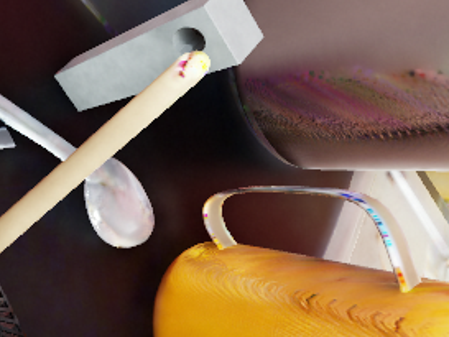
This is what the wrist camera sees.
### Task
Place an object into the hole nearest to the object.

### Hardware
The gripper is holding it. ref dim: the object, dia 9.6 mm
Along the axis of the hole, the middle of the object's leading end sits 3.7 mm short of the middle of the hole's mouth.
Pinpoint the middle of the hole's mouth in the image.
(188, 41)
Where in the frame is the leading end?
(202, 57)
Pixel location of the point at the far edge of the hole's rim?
(179, 52)
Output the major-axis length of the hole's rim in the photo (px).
34
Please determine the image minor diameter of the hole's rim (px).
28
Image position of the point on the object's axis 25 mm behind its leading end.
(148, 104)
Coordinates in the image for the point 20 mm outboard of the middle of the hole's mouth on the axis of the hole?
(156, 74)
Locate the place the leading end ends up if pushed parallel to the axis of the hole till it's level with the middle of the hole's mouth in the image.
(208, 51)
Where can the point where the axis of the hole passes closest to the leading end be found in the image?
(182, 47)
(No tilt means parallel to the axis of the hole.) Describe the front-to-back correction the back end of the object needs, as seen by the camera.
Leaning toward the camera
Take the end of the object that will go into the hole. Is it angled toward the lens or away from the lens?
Toward the lens
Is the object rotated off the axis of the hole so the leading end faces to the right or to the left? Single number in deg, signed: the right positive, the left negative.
4
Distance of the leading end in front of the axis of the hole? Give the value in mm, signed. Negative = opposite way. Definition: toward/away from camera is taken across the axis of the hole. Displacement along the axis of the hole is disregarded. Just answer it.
1
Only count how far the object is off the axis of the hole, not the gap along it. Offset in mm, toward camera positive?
1 mm
